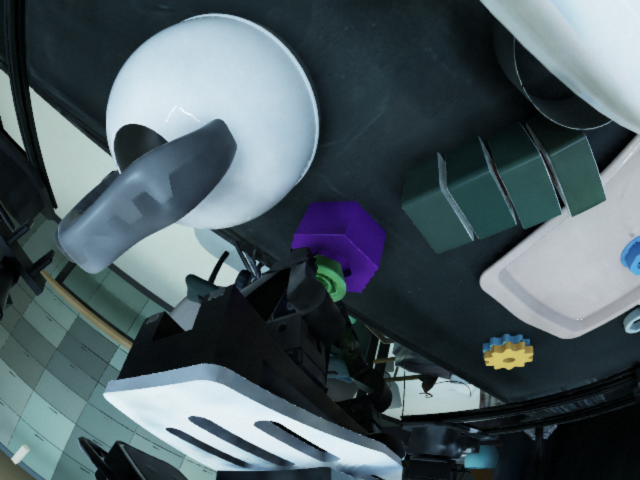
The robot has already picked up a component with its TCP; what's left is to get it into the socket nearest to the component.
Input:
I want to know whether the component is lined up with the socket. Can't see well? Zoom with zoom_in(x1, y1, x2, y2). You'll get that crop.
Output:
zoom_in(280, 220, 380, 320)
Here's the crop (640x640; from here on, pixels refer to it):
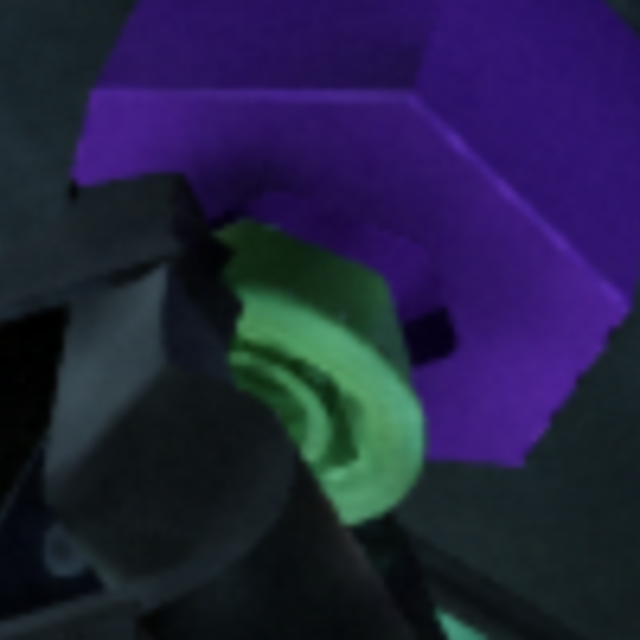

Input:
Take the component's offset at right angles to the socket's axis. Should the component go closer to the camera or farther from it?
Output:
Farther

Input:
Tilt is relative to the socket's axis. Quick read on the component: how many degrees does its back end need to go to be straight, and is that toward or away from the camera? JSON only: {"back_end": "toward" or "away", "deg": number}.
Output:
{"back_end": "away", "deg": 5}

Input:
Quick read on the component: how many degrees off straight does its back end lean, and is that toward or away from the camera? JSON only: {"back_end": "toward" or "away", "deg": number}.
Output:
{"back_end": "toward", "deg": 5}

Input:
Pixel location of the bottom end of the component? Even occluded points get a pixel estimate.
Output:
(283, 319)

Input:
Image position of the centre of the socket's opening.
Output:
(319, 294)

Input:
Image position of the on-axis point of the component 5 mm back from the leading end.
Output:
(268, 355)

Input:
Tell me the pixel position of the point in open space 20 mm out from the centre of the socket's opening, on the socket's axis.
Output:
(259, 452)

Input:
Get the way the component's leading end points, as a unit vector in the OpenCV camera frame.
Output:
[0.30, -0.63, 0.71]

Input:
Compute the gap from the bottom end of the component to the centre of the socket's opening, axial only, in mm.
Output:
6.4 mm

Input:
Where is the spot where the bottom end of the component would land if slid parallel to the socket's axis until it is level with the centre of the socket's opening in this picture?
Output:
(302, 270)

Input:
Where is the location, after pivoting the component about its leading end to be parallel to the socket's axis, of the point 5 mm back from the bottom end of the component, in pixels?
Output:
(268, 358)
